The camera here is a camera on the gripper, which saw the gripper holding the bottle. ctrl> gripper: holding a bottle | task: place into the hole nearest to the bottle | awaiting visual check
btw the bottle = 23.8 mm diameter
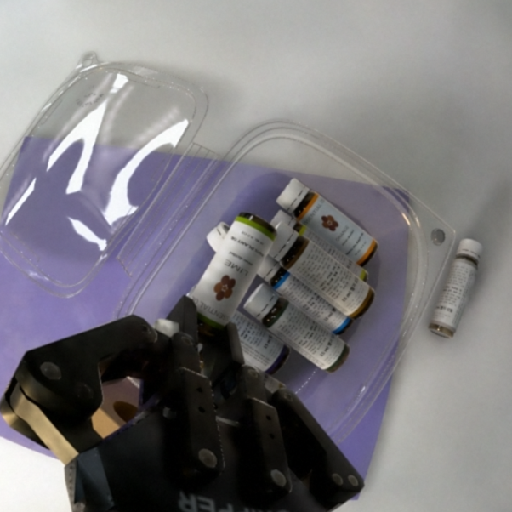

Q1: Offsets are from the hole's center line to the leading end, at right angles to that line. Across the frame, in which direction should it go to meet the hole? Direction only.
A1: left
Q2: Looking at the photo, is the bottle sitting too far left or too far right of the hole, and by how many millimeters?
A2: Too far right, 2 mm
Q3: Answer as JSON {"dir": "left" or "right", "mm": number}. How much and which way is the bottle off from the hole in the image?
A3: {"dir": "right", "mm": 2}
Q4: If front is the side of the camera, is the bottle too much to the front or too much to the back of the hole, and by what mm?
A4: Too much to the front, 3 mm.
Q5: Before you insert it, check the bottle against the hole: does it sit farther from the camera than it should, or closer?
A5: Closer
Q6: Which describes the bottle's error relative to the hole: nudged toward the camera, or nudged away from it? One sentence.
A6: It's nudged toward the camera.
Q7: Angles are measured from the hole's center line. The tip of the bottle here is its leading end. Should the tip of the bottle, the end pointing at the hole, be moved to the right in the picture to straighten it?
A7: No
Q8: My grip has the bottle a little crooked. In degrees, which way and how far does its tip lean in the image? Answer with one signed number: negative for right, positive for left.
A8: -2°
